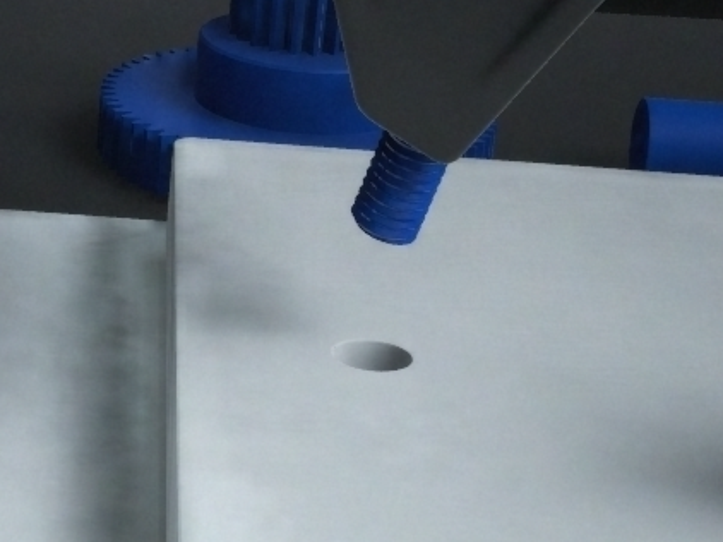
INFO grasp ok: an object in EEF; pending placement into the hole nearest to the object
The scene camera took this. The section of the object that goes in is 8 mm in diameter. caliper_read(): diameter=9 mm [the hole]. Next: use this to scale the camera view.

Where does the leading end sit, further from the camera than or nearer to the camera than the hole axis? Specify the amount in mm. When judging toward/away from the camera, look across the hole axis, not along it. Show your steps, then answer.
Leading end at [383, 224], hole at [372, 354]
Gap along the axis ≈ 15.8 mm
Pushed straight in, it lands at [368, 354]
Its miss has a component of 0.3 px nearer to the camera
Scale that way ≈ 3.31 px/mm
Offset = 0.3 / 3.31 = 0.1 mm
Answer: Nearer, 0.1 mm

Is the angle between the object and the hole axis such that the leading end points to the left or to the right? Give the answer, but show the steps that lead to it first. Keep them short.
Leading end at [383, 224]
10 mm back along its center line: [414, 151]
If it were straight, that would be at [392, 139]
The difference has a component of 22.4 px to the right
At about 9.08 px/mm, that's 22.4 / 9.08 = 2.5 mm
Its upper end leans asin(2.5 / 10) = 14° that way, so its leading end points to the left
Answer: Left

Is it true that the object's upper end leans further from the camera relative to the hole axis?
No
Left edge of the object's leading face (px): [348, 212]
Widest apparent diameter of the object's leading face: 72 px
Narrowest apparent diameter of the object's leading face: 36 px
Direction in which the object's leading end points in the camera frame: [-0.30, 0.78, 0.55]
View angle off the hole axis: 68°
